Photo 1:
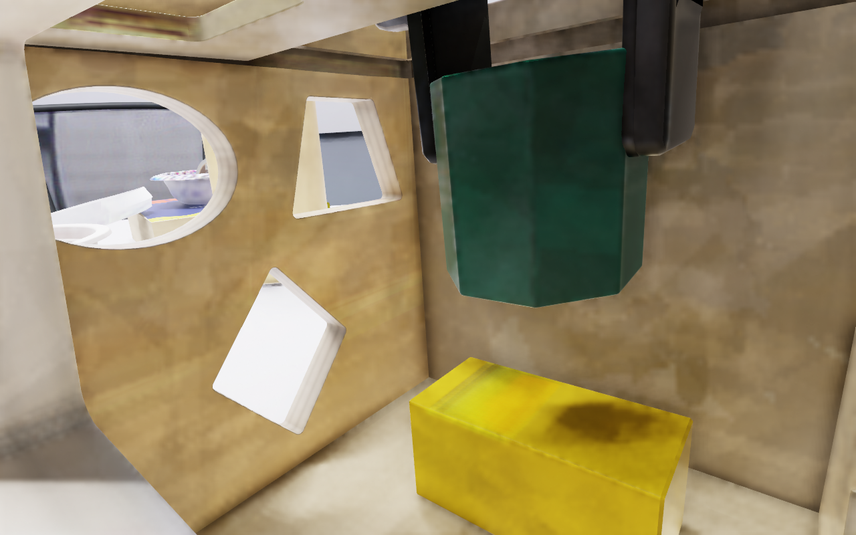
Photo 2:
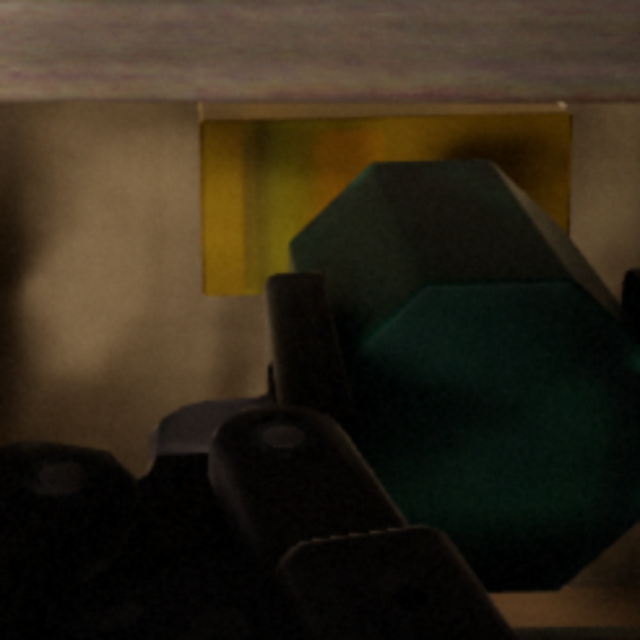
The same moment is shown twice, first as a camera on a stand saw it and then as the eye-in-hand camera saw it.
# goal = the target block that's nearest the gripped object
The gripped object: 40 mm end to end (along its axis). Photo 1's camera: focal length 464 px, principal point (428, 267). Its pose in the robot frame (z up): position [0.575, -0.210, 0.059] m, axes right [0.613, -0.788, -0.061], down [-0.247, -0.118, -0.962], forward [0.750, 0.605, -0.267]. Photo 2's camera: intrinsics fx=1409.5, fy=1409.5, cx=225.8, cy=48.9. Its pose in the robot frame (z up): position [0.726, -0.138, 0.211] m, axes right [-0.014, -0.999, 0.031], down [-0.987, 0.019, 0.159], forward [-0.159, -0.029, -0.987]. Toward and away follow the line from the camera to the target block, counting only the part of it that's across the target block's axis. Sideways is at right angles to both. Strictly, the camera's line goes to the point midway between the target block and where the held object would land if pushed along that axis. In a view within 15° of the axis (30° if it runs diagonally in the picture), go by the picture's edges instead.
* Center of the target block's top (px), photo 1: (541, 408)
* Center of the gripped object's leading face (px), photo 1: (539, 269)
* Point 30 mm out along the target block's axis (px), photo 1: (542, 287)
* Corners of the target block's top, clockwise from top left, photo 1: (406, 400), (469, 355), (694, 417), (664, 499)
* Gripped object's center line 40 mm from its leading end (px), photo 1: (531, 66)
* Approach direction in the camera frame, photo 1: [0.06, 0.96, 0.27]
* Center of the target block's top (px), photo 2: (387, 205)
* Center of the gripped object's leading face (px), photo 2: (426, 290)
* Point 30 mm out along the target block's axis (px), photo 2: (418, 264)
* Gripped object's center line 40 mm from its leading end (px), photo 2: (488, 442)
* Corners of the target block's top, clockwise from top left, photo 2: (198, 119), (574, 111), (570, 289), (201, 298)
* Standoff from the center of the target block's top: 34.7 mm
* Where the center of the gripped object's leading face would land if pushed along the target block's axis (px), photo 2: (388, 218)
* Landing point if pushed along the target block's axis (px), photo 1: (538, 412)

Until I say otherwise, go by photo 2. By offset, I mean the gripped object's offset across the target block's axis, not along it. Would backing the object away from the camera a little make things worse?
Yes

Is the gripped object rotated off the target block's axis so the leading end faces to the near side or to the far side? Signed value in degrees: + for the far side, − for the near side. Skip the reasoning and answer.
-4

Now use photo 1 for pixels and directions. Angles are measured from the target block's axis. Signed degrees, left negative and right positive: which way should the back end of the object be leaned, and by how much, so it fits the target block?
+2°

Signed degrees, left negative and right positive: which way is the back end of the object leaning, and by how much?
-2°
